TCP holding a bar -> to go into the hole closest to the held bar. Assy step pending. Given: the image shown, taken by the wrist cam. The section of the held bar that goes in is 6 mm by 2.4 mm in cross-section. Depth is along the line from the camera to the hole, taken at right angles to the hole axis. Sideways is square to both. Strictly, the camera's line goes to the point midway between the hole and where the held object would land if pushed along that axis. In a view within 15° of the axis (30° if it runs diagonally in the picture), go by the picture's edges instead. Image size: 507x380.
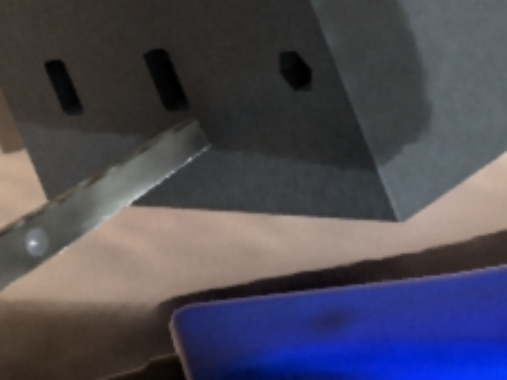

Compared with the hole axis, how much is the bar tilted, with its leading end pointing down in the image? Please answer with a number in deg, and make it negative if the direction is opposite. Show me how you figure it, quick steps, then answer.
Leading end at [201, 130]
30 mm back along its center line: [43, 229]
If it were straight, that would be at [40, 225]
The difference has a component of 4.3 px down in the image
At about 7.52 px/mm, that's 4.3 / 7.52 = 0.6 mm
Its rear end leans asin(0.6 / 30) = 1° that way, so its leading end points up in the image
=> -1

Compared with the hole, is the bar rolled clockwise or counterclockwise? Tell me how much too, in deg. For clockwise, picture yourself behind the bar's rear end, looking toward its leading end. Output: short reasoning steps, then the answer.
Across its leading end, its midline runs from [195, 115] to [207, 146]
Matched to the hole, that would run from [194, 115] to [207, 146]
So it's rolled about 2° clockwise
=> Clockwise, 2 degrees

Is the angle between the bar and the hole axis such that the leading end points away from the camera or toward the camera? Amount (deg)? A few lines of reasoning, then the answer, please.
If it were straight, the bar would be seen about 57° from end-on
It's seen about 57° from end-on
Its rear end leans 57 - 57 = 0°
=> 0 degrees

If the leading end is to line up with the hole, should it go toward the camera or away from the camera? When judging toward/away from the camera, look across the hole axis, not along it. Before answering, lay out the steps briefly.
Leading end at [201, 130], hole at [165, 80]
Gap along the axis ≈ 1.0 mm
Pushed straight in, it lands at [206, 127]
Its miss has a component of 10.7 px toward the camera
Scale that way ≈ 3.73 px/mm
Offset = 10.7 / 3.73 = 2.9 mm
=> Away

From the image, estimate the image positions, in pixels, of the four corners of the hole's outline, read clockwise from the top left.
[140, 50], [166, 48], [191, 110], [165, 111]

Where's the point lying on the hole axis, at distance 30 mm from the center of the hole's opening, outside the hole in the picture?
[5, 170]

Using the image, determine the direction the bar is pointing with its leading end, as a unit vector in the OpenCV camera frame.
[0.79, -0.39, 0.47]

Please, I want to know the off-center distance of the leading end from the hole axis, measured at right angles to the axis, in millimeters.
9.3 mm
